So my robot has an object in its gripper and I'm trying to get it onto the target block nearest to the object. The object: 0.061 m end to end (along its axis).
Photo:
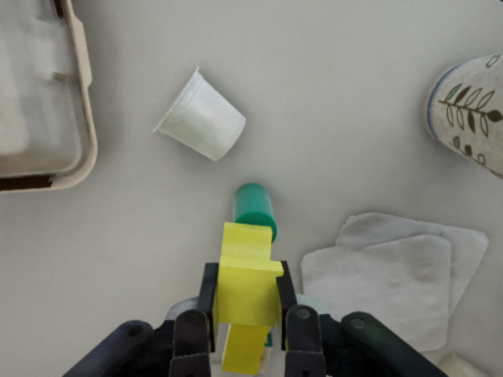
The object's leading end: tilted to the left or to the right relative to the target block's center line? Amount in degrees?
1° left
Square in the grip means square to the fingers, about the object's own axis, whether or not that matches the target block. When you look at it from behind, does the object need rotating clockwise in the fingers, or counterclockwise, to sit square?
counterclockwise
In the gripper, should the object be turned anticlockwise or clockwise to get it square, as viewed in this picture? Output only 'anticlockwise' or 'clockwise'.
anticlockwise
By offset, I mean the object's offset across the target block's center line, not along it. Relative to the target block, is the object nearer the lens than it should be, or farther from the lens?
Farther
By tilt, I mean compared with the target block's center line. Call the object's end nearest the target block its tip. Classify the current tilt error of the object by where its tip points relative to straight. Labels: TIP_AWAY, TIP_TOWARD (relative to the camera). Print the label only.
TIP_AWAY
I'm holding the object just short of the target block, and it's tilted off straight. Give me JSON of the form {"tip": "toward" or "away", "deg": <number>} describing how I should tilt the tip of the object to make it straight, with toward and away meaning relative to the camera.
{"tip": "toward", "deg": 5}
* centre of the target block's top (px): (254, 232)
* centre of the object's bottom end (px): (245, 245)
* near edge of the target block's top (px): (253, 211)
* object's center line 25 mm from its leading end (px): (246, 263)
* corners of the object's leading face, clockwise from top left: (224, 221), (271, 226), (265, 269), (219, 265)
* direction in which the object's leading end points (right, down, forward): [-0.04, -0.22, 0.97]
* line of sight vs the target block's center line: 26°
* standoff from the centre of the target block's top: 2.0 mm
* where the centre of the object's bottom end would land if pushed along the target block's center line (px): (245, 244)
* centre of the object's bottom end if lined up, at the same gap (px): (254, 233)
